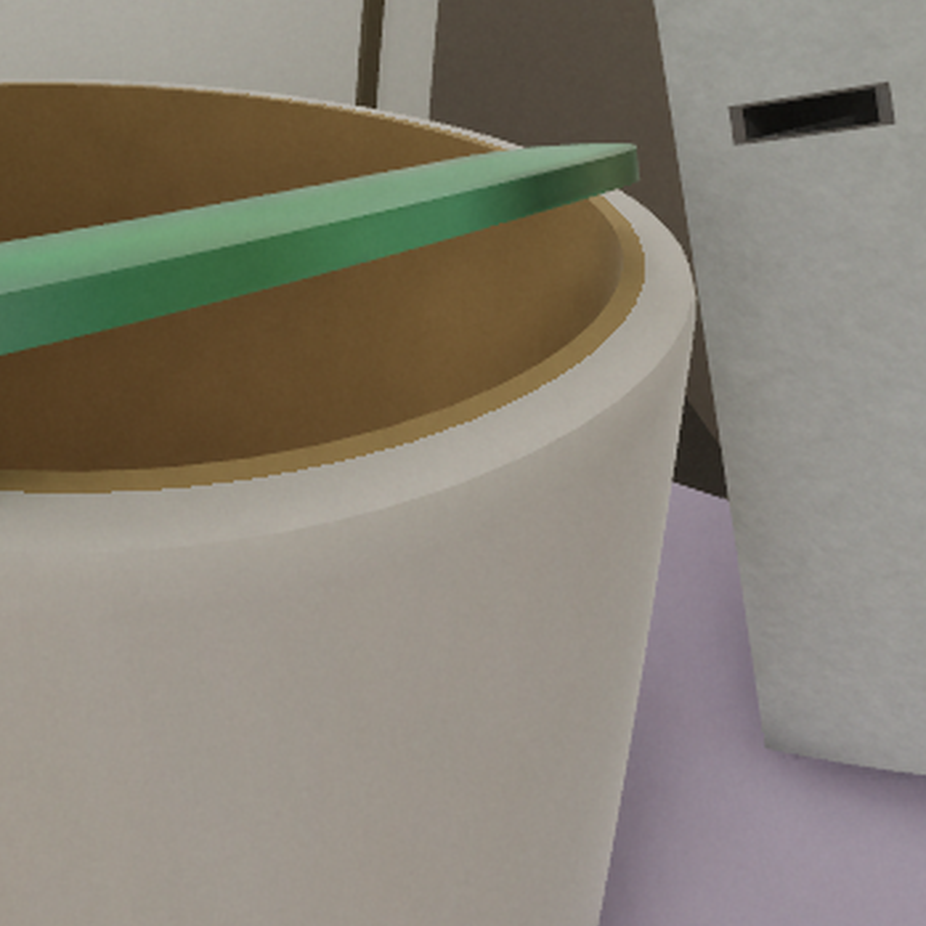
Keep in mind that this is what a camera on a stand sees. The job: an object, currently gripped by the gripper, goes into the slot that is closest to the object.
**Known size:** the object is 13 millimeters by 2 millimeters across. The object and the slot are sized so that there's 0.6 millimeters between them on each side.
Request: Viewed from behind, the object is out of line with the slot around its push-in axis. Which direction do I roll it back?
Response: Counterclockwise
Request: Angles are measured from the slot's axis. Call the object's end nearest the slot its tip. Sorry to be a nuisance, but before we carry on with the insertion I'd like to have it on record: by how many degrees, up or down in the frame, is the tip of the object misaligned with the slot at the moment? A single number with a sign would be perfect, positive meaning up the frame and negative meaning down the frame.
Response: +1.5°
